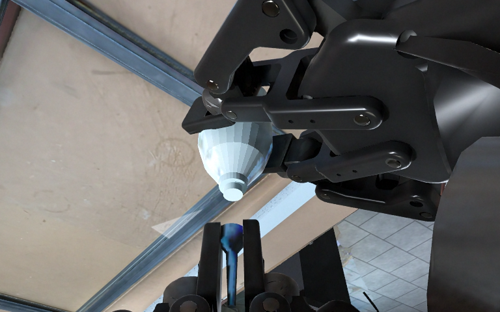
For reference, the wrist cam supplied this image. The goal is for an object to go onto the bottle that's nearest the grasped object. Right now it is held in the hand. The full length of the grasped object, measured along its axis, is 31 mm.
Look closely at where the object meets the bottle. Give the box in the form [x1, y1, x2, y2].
[120, 132, 300, 312]
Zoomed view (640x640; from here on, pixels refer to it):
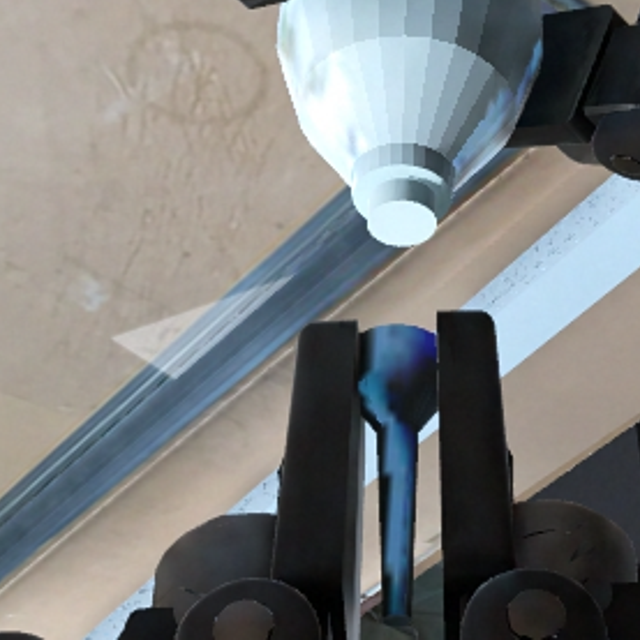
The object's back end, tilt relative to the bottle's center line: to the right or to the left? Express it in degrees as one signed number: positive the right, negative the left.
0
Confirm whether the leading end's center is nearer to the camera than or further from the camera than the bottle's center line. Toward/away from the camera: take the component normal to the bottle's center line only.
Further
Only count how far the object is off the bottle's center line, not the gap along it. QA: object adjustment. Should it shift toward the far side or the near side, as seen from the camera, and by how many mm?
Near side, 2 mm
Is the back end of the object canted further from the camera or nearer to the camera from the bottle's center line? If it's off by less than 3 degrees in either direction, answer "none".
none
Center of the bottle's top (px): (401, 223)
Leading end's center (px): (397, 356)
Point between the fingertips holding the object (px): (399, 381)
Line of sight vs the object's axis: 56 degrees
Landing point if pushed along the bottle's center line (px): (399, 233)
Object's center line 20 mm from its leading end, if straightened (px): (394, 512)
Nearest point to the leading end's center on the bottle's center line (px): (400, 346)
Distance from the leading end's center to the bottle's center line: 2 mm
